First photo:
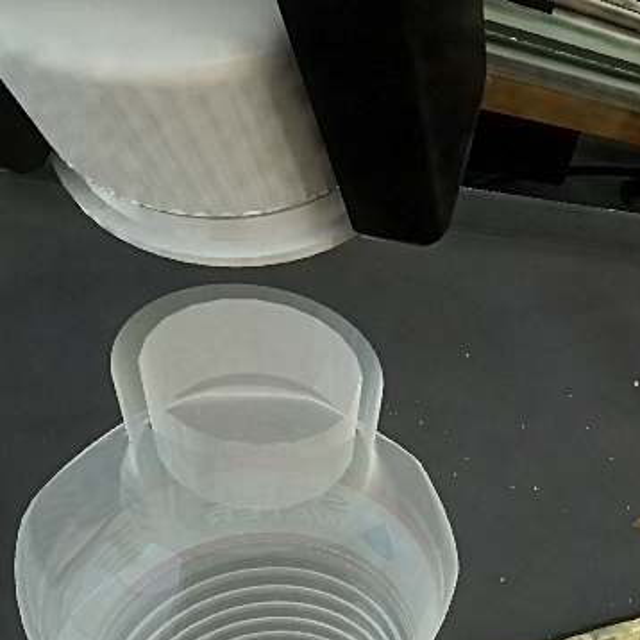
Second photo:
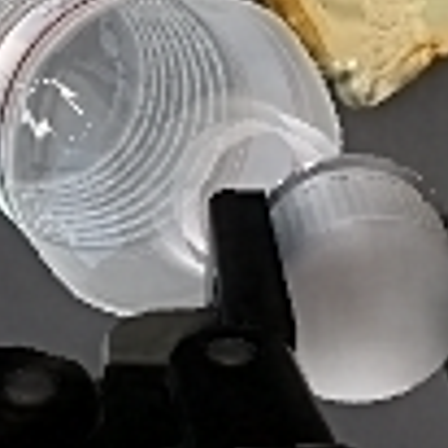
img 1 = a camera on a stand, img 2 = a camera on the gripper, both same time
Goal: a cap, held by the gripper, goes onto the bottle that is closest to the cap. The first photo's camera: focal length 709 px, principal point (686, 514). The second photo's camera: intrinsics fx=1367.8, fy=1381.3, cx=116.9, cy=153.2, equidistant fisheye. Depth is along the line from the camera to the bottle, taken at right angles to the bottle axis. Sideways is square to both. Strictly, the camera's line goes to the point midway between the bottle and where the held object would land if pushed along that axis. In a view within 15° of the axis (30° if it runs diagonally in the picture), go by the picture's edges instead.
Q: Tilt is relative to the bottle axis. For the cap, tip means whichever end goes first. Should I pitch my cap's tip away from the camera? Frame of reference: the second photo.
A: No.

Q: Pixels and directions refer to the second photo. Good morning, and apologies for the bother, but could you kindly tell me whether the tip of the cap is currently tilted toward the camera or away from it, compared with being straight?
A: Away

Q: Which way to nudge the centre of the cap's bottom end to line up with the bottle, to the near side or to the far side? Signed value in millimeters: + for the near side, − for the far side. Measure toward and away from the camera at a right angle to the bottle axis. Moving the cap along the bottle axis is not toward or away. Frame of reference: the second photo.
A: -0.1

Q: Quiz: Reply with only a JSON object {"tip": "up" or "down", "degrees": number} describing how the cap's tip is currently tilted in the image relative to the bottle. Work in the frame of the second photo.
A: {"tip": "up", "degrees": 18}

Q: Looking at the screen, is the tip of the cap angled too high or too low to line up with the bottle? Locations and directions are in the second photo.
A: Too high
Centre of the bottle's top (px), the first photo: (258, 367)
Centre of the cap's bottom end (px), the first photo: (247, 141)
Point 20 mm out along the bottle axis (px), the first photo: (253, 226)
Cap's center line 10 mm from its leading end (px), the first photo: (195, 25)
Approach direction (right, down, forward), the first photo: [-0.42, 0.52, 0.74]
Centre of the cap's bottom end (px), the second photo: (346, 251)
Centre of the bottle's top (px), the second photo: (268, 206)
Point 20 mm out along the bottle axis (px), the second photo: (321, 235)
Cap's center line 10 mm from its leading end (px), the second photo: (358, 289)
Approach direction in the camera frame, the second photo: [-0.25, -0.16, 0.96]
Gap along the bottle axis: 28.8 mm
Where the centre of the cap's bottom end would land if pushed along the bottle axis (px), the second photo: (267, 207)
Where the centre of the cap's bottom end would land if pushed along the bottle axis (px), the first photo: (255, 368)

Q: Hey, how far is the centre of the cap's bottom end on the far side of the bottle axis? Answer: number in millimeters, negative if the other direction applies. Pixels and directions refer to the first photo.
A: -0.1

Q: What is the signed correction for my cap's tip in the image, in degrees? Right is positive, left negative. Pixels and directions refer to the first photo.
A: -17°

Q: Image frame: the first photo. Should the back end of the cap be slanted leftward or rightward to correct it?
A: It should be slanted rightward.
